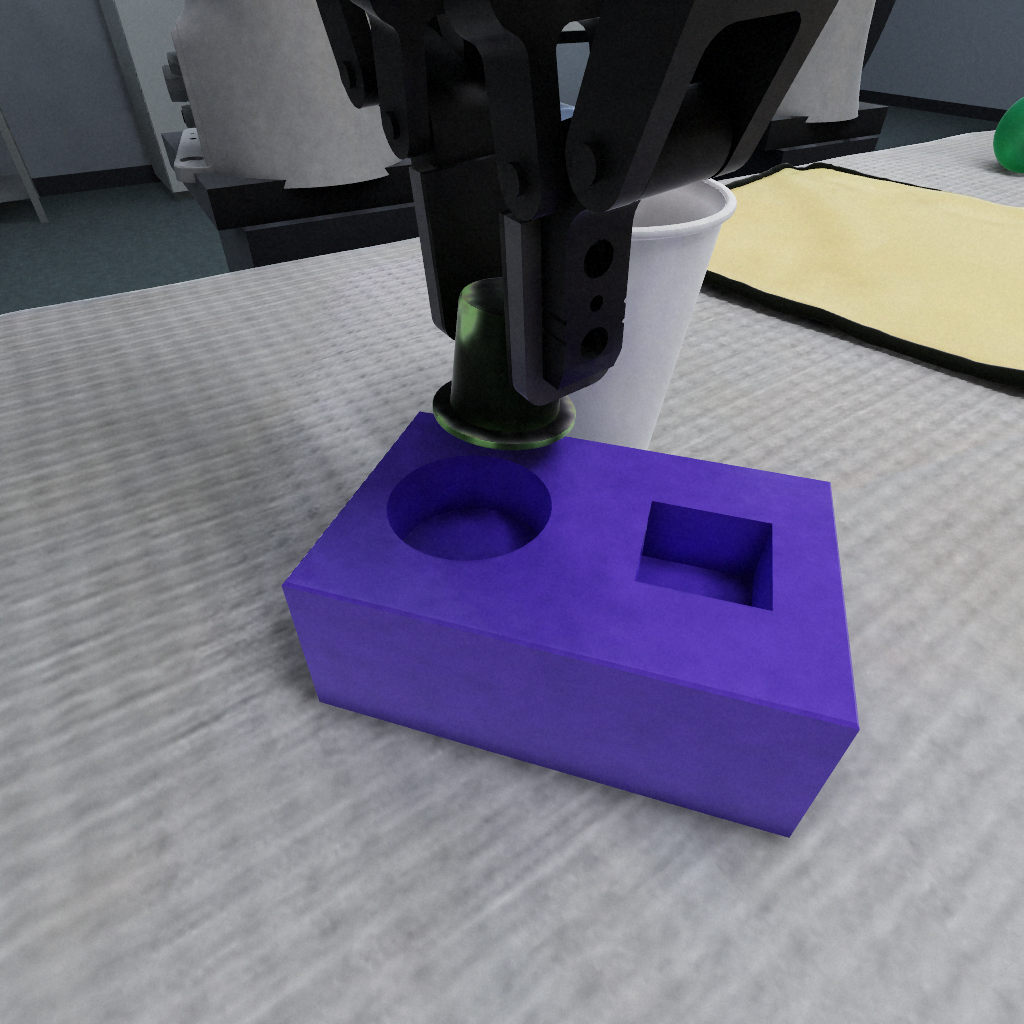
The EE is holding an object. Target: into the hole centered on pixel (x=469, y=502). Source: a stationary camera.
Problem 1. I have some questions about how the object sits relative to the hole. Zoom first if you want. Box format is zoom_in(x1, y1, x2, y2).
zoom_in(320, 340, 670, 690)
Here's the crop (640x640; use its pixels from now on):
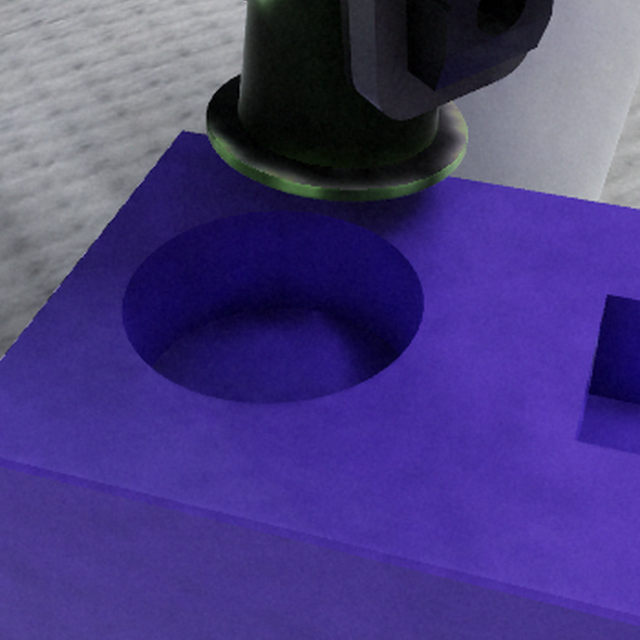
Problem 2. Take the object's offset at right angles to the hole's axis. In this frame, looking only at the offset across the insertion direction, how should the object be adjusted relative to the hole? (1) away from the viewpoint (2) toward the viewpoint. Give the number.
2
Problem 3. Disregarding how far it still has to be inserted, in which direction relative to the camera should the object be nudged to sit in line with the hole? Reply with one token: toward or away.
toward
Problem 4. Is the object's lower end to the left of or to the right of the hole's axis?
right
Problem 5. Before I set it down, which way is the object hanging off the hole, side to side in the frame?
Right
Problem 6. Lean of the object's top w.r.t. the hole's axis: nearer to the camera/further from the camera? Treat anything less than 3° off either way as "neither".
neither
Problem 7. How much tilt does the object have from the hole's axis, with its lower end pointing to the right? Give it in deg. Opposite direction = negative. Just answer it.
-5
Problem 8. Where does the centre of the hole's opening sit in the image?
(273, 297)
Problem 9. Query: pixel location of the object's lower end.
(336, 131)
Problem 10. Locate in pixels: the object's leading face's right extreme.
(465, 137)
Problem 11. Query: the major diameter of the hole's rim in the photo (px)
302
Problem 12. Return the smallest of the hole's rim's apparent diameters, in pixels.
192
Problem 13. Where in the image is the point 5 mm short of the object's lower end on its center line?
(339, 97)
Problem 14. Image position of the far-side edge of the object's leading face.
(332, 70)
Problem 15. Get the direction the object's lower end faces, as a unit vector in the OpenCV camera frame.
[-0.09, 0.78, 0.62]
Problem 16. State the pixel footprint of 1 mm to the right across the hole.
8.2
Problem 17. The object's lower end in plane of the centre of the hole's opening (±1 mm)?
no
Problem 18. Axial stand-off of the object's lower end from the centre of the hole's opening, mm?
10.3 mm
